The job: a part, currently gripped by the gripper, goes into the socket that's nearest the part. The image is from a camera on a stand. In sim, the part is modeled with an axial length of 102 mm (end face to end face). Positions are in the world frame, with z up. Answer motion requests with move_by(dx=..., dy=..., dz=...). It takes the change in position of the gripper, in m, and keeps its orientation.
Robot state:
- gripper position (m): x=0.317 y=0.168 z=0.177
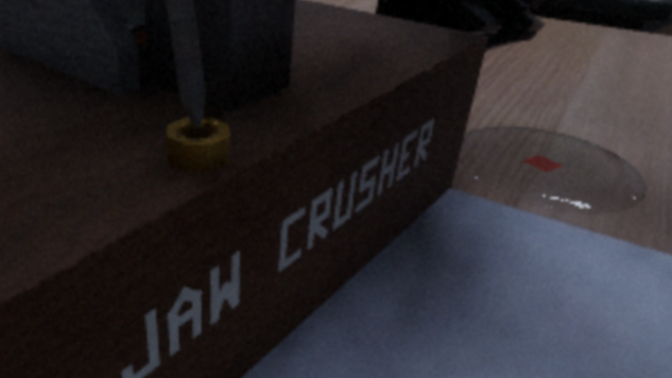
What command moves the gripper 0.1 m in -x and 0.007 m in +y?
move_by(dx=-0.100, dy=0.007, dz=0.000)
